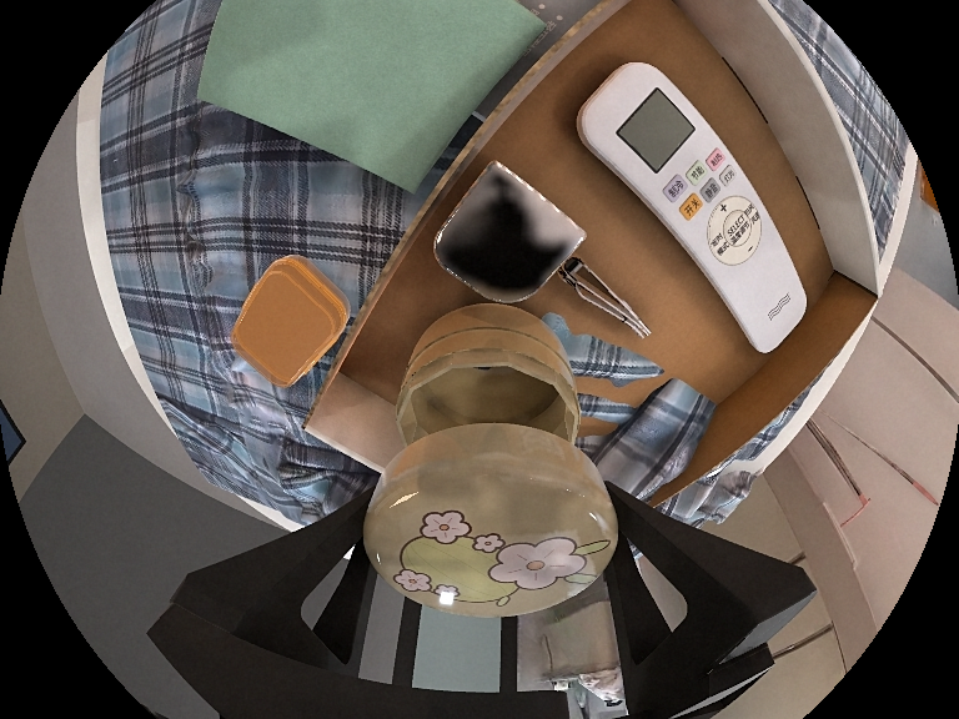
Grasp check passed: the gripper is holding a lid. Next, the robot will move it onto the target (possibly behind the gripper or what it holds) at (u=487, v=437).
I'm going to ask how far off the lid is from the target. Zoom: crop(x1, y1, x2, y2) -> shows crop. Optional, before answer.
crop(300, 240, 660, 600)
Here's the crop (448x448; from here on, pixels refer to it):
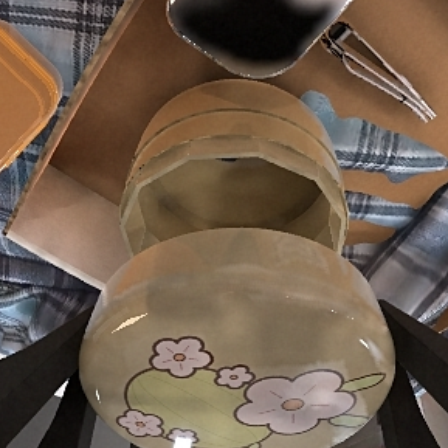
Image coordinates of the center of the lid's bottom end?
[236, 349]
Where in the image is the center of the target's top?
[233, 246]
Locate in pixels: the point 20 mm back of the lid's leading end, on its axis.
[237, 411]
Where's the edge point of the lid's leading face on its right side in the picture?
[376, 342]
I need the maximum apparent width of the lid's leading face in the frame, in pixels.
286 px
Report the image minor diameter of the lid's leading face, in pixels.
195 px
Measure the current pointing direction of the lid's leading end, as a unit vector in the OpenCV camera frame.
[0.02, -0.35, 0.94]
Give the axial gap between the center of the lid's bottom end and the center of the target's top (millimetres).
32.2 mm
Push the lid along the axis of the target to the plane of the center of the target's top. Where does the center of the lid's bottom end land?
[238, 257]
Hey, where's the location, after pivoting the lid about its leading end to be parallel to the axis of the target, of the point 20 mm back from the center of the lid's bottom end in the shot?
[235, 420]
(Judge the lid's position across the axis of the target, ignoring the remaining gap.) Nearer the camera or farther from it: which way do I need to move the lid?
Nearer the camera.
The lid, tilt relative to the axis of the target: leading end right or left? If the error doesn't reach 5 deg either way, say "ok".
ok
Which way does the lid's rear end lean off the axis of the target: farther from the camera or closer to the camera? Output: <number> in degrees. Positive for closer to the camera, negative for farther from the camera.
14
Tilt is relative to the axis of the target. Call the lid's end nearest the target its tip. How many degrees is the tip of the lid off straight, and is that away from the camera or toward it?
14°, away from the camera
